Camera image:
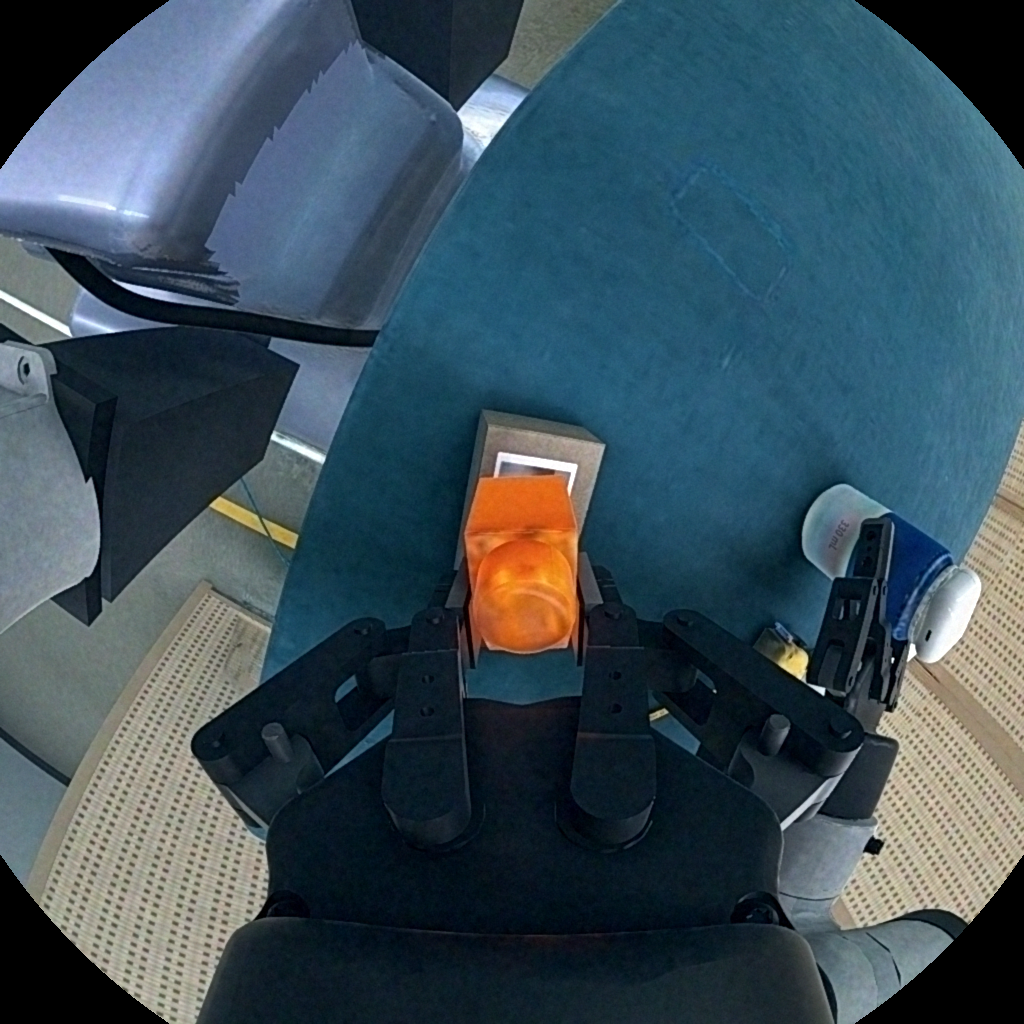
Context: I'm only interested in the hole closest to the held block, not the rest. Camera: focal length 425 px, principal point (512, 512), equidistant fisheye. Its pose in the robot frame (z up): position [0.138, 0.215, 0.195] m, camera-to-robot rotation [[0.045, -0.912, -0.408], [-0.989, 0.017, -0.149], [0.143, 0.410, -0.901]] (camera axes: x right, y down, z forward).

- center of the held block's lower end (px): (525, 552)
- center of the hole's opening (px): (521, 533)
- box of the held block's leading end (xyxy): [479, 474, 564, 617]
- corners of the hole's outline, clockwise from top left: (501, 460), (571, 471), (538, 594), (476, 589)
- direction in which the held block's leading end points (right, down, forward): [0.03, -0.42, 0.91]
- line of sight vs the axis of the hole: 28.9°
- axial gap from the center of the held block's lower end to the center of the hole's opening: 26.6 mm
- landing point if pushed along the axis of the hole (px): (514, 522)
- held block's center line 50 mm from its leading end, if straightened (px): (555, 641)
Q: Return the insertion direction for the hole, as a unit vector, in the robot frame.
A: [0.00, 0.00, -1.00]
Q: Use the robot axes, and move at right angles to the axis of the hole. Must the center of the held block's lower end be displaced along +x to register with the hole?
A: no
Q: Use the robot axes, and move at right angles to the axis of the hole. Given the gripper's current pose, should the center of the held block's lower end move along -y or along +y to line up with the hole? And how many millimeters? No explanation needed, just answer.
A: -y, 3.4 mm
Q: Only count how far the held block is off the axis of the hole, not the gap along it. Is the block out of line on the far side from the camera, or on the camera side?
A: On the camera side, 6.4 mm.
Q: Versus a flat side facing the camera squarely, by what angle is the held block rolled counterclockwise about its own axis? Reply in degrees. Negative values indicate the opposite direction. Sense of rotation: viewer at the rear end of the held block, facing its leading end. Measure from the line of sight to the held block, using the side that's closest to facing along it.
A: 2.1
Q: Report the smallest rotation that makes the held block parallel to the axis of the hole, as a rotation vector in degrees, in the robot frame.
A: [10, 1, 0]
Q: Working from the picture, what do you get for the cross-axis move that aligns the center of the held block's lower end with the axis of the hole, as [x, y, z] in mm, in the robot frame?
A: [-5.6, -3.4, 0.0]
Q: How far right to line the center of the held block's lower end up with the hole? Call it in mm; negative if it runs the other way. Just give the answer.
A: 1.2
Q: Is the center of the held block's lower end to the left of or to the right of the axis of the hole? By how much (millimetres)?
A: left, 1.2 mm
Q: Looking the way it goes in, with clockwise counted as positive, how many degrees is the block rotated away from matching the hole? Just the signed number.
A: -14.5
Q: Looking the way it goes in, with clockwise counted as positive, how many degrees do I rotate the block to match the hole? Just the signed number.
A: +14.5
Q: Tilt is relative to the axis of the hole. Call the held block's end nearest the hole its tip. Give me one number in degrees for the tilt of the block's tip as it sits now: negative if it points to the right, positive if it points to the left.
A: -9.4°
